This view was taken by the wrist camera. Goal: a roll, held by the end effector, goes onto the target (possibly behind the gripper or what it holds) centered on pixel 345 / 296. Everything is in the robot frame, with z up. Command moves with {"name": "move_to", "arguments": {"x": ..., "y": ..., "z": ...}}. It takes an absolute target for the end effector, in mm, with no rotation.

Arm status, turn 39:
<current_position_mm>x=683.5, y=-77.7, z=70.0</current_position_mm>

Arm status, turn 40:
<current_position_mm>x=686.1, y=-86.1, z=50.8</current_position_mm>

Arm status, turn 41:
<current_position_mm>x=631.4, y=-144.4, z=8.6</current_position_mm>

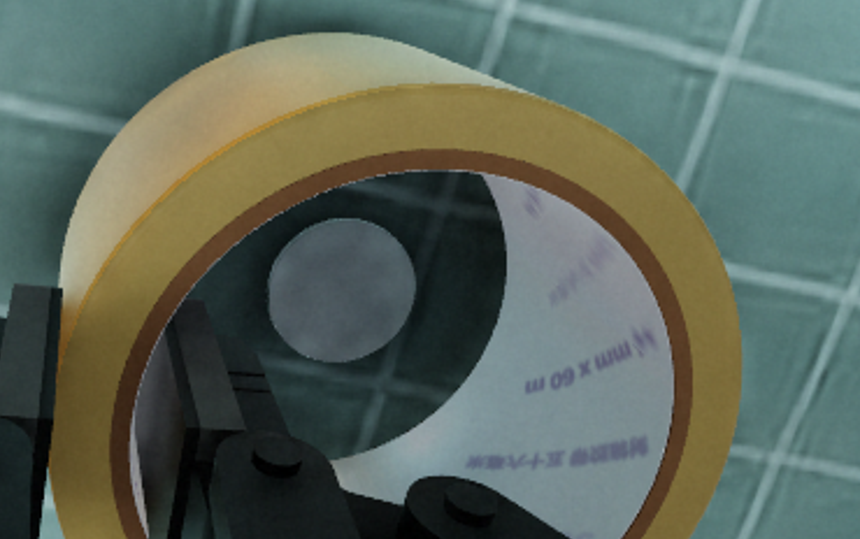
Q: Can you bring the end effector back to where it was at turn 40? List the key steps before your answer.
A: Now at x=631.4, y=-144.4, z=8.6
Move by x=54.7, y=58.3, z=42.2
x: 631.4 + 54.7 = 686.1
y: -144.4 + 58.3 = -86.1
z: 8.6 + 42.2 = 50.8
=> {"name": "move_to", "arguments": {"x": 686.1, "y": -86.1, "z": 50.8}}
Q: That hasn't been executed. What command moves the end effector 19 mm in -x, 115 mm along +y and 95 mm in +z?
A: {"name": "move_to", "arguments": {"x": 612.4, "y": -29.4, "z": 103.6}}
